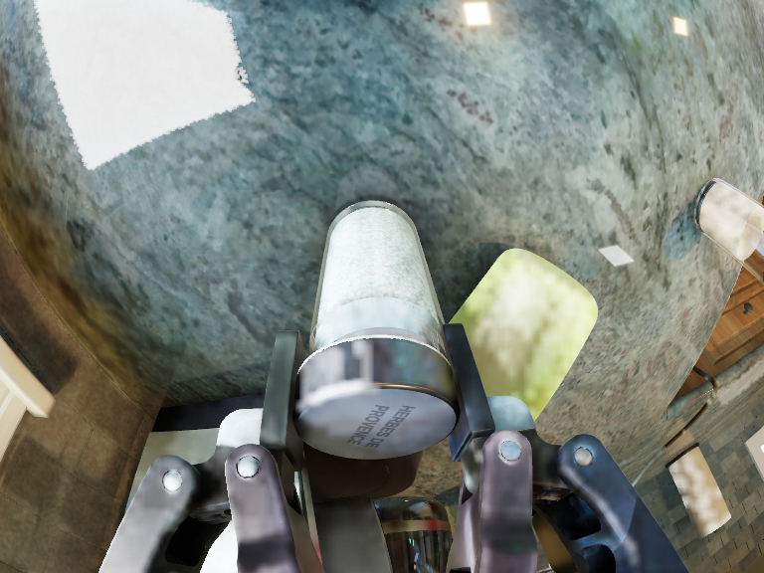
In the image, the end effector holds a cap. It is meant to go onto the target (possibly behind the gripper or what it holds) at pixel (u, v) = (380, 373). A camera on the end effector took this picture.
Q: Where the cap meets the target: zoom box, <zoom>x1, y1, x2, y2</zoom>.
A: <zoom>230, 190, 480, 440</zoom>
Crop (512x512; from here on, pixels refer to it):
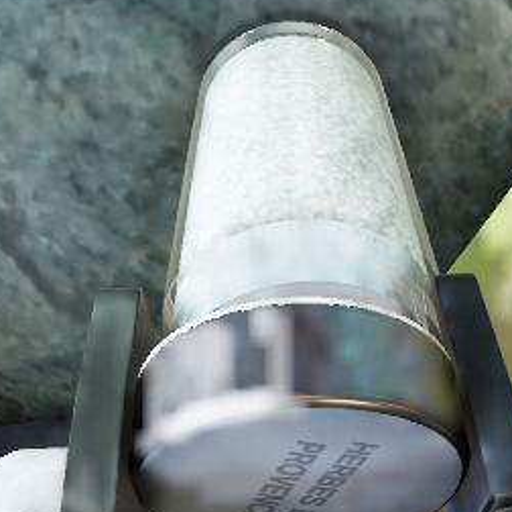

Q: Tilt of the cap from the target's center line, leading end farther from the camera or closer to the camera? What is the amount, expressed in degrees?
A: closer, 3 degrees

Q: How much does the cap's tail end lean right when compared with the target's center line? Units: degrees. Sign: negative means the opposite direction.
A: 0

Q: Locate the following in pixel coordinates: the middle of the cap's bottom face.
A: (295, 402)

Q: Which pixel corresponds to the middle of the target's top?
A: (308, 376)

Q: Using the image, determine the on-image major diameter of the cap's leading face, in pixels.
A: 317 px

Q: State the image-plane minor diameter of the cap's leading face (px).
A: 179 px

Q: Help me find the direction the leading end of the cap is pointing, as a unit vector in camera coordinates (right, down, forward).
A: [-0.05, -0.63, 0.77]

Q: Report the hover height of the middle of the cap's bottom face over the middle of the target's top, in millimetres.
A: 4.3 mm

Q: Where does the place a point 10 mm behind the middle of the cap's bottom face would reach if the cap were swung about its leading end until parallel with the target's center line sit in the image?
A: (299, 462)

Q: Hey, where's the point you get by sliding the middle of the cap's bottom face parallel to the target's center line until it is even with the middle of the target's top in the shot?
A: (294, 378)

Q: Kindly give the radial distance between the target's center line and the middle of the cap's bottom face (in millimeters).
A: 2.0 mm

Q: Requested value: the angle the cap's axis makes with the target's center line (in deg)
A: 3 degrees
